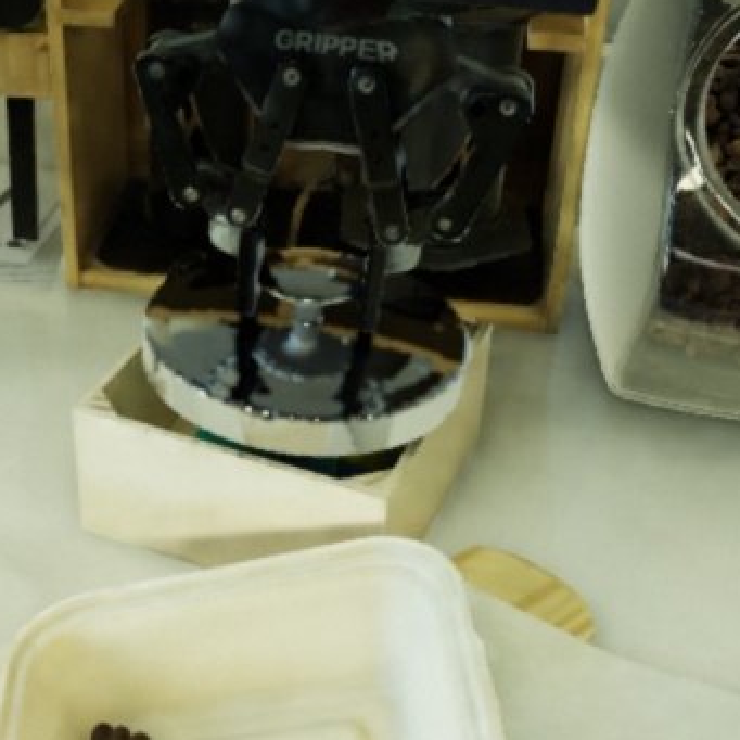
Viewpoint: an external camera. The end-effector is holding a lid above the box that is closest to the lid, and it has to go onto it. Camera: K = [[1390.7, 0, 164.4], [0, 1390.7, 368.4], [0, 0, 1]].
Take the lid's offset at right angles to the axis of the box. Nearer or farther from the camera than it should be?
nearer
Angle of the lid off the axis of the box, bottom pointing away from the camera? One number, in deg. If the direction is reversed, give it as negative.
-1
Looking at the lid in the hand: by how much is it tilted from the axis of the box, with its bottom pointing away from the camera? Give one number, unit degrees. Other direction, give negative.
-1
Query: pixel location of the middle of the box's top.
[290, 364]
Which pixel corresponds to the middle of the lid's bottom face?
[302, 359]
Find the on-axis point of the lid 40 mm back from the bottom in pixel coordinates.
[311, 272]
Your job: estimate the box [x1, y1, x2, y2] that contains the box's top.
[70, 257, 493, 502]
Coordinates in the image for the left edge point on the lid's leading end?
[143, 346]
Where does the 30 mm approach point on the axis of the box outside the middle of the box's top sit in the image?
[292, 301]
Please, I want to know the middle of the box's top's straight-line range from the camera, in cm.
57.1 cm
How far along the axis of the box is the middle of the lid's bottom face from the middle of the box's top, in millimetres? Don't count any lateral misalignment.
11 mm
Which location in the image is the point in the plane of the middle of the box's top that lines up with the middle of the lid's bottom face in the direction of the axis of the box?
[301, 381]
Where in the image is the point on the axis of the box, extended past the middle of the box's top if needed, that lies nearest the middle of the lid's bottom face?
[291, 342]
